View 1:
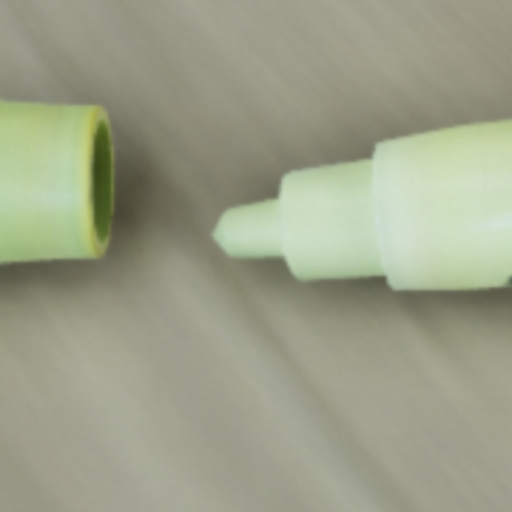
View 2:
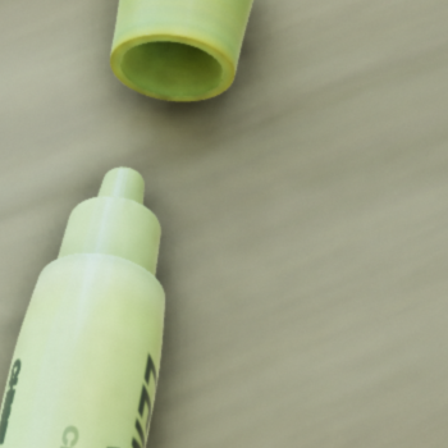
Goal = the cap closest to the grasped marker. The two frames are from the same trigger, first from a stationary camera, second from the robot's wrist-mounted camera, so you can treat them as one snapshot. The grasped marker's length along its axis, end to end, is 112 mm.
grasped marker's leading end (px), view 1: [211, 235]
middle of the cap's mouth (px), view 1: [102, 181]
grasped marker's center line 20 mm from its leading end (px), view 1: [395, 215]
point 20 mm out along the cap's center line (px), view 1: [298, 180]
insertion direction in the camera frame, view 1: [-0.99, 0.00, -0.17]
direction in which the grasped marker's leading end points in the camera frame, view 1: [-0.99, 0.11, 0.03]
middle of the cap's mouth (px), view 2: [171, 69]
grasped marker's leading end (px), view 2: [126, 168]
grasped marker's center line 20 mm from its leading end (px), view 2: [100, 297]
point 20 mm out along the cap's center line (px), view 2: [142, 219]
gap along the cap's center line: 10.7 mm
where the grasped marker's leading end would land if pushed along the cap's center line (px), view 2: [142, 91]
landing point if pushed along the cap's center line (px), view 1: [108, 236]
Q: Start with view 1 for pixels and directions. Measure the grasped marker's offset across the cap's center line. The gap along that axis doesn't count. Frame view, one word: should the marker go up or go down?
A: up
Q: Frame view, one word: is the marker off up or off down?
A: down
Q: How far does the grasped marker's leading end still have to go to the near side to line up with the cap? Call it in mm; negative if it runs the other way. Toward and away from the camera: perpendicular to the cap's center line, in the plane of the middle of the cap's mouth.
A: +4.3
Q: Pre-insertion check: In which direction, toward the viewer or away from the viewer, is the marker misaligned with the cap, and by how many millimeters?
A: Away from the viewer, 4.3 mm
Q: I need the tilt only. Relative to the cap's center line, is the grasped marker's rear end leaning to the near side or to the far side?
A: near side
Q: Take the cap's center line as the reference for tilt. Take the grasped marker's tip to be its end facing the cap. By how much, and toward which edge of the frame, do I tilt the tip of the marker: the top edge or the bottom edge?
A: 6° toward the top edge
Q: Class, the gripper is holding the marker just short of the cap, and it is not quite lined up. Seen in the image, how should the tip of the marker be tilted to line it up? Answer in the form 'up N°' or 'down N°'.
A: up 6°
